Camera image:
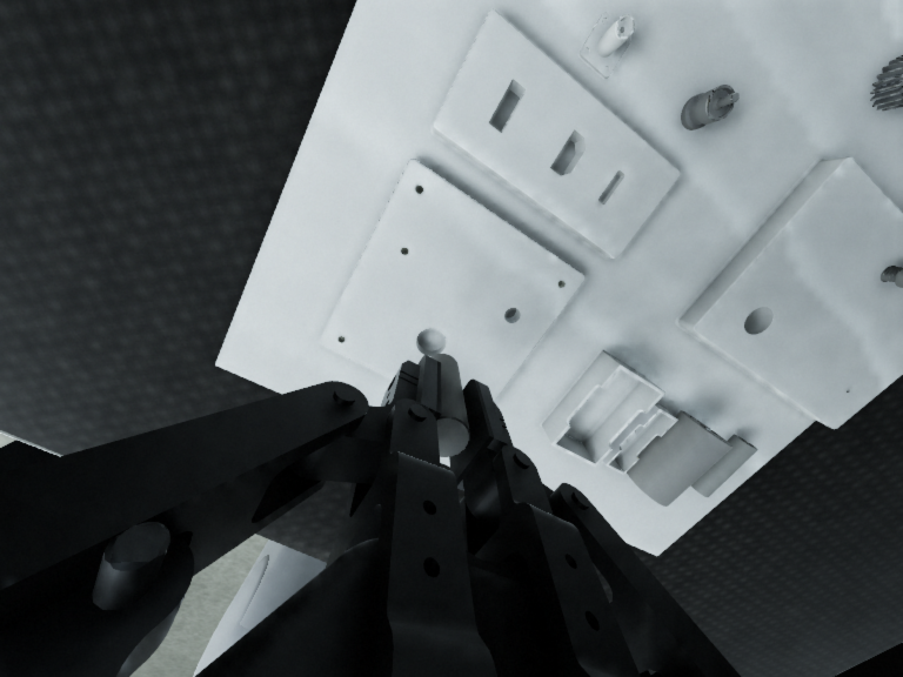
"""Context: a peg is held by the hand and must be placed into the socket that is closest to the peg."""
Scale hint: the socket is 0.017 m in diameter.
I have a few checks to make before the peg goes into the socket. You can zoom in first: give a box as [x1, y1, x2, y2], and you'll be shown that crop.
[360, 310, 540, 490]
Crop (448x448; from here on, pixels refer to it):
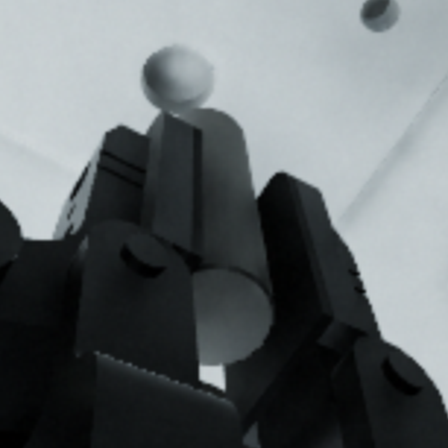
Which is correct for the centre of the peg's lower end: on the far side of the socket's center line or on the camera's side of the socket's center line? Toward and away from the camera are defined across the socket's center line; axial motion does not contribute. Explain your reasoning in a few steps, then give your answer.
Leading end at [203, 145], socket at [178, 80]
Gap along the axis ≈ 37.9 mm
Pushed straight in, it lands at [198, 71]
Its miss has a component of 8.2 px towards the camera
Scale that way ≈ 3.98 px/mm
Offset = 8.2 / 3.98 = 2.1 mm
=> Camera's side
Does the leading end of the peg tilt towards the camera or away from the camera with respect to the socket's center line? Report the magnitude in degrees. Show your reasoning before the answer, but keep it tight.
If it were straight, the peg would be seen about 27° from end-on
It's seen about 27° from end-on
Its back end leans 27 - 27 = 0°
=> 0 degrees
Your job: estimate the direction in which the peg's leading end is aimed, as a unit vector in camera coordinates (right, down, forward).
[-0.06, -0.36, 0.93]
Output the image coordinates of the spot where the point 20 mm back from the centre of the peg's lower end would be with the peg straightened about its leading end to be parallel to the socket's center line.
[206, 201]
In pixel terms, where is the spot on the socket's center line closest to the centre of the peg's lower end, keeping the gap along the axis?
[178, 156]
